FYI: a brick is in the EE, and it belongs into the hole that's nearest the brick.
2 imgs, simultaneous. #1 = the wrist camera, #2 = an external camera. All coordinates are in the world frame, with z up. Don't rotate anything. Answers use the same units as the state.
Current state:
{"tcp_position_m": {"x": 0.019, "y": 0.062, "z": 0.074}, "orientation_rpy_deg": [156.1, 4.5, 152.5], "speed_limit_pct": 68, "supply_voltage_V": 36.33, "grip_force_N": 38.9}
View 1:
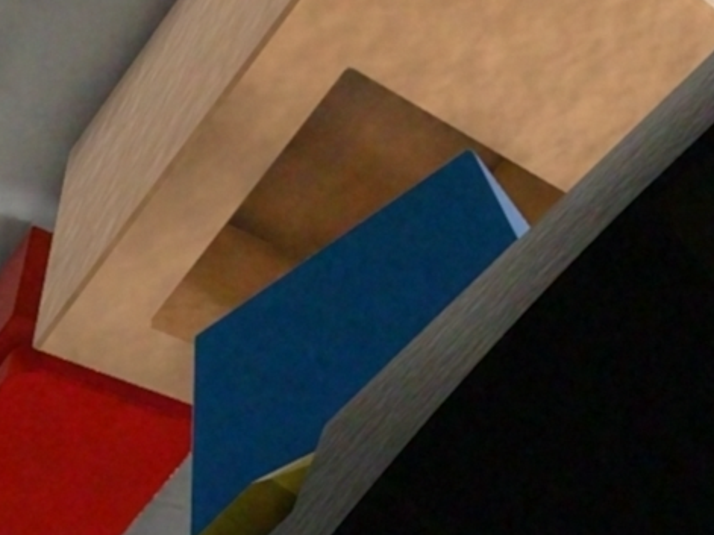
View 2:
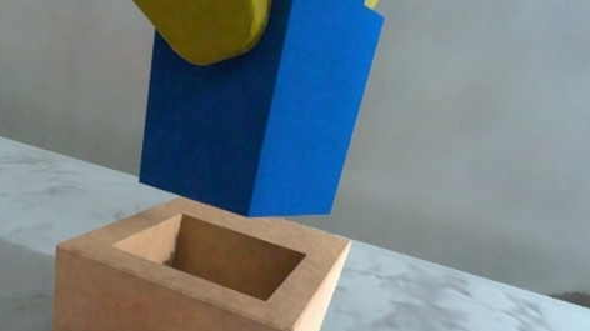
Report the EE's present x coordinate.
0.019 m
